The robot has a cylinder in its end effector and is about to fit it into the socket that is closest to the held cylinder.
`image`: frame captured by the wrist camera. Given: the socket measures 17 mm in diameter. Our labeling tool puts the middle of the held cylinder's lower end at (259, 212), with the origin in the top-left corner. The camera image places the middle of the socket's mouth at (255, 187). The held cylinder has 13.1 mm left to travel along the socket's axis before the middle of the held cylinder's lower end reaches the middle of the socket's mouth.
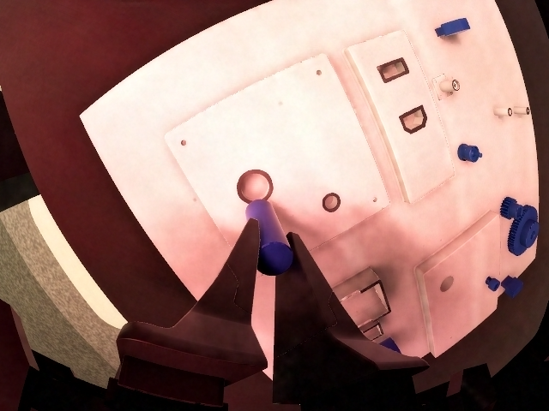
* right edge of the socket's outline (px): (269, 187)
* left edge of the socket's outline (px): (240, 188)
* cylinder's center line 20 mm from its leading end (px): (264, 227)
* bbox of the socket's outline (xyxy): [240, 173, 269, 201]
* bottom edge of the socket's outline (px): (255, 201)
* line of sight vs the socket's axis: 13°
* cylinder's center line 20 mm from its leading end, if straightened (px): (262, 224)
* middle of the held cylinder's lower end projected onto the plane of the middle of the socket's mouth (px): (258, 205)

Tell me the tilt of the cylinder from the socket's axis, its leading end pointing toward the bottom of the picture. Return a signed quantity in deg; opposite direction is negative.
-5

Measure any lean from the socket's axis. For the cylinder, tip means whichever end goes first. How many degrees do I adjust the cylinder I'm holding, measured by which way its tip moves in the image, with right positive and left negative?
2°

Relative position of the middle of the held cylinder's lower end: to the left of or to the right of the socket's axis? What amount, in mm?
1.6 mm right

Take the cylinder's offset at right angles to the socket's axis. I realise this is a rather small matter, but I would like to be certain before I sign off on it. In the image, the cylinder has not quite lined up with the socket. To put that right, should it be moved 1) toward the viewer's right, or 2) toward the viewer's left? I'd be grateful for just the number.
2

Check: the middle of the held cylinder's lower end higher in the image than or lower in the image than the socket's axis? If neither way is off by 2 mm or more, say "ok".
lower

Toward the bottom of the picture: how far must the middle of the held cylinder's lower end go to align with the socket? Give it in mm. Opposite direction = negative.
-11.4
